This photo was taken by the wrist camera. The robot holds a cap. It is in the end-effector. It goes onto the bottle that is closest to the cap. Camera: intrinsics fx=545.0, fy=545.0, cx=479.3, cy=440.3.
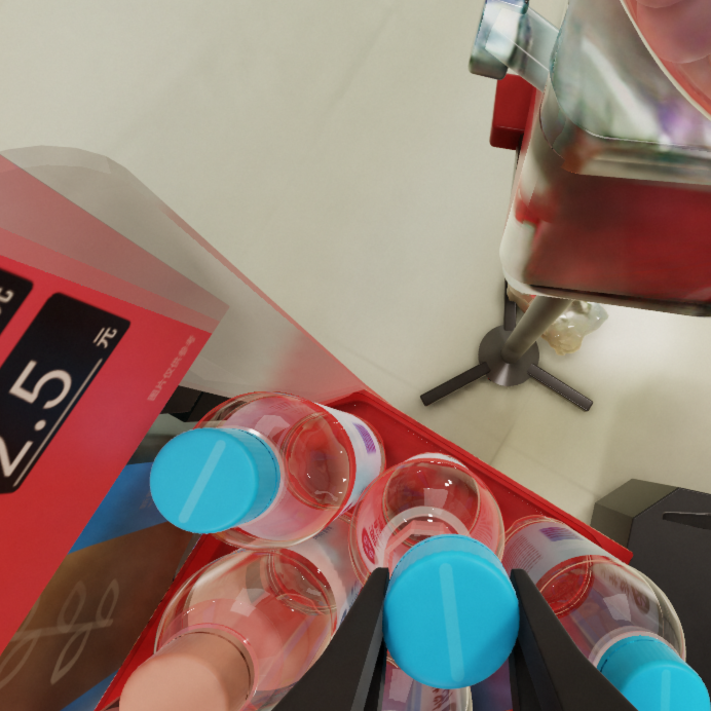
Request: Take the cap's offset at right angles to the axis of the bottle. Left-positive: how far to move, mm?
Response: 7 mm
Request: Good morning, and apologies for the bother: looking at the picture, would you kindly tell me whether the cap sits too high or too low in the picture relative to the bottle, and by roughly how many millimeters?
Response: Too low, by 1 mm
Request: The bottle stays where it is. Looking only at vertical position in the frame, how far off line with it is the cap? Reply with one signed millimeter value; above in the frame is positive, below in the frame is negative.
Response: -1 mm
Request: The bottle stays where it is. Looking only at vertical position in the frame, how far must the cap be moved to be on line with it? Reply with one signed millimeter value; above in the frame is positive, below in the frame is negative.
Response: +1 mm
